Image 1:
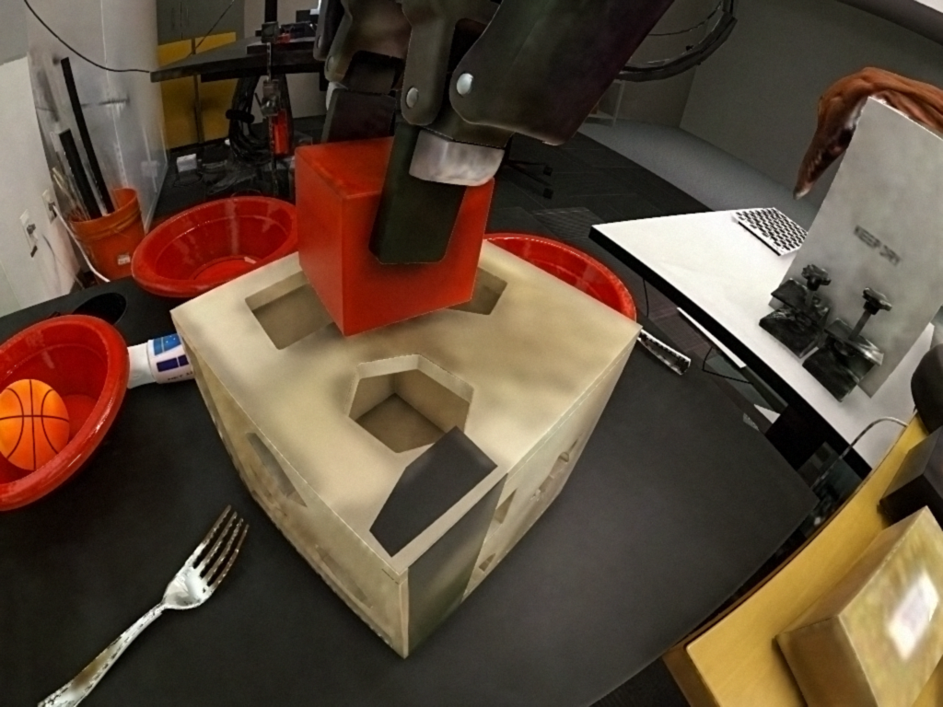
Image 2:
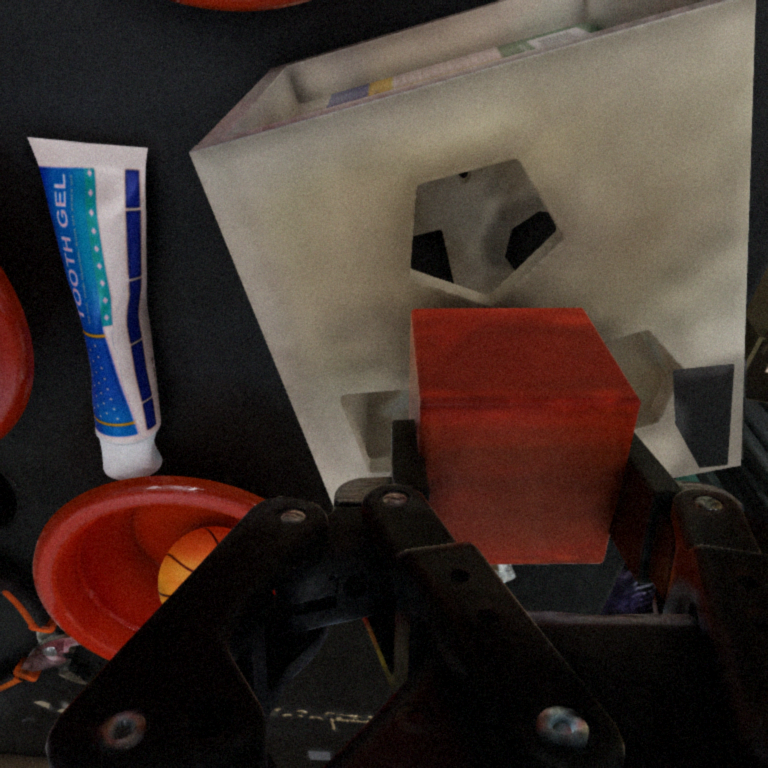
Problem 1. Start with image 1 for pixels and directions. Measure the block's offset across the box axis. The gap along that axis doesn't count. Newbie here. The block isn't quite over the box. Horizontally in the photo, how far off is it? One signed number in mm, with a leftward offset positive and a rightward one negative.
+10 mm
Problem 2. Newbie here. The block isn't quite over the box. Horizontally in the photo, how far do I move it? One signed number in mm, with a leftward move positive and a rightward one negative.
-10 mm
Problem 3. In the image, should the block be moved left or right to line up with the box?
Right
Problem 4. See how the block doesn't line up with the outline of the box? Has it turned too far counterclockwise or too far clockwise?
clockwise
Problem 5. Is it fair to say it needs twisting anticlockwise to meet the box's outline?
Yes
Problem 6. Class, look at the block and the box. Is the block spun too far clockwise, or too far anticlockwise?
clockwise
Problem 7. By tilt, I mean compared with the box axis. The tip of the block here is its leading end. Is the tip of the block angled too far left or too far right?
Too far left
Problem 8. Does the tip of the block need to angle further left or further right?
Further right
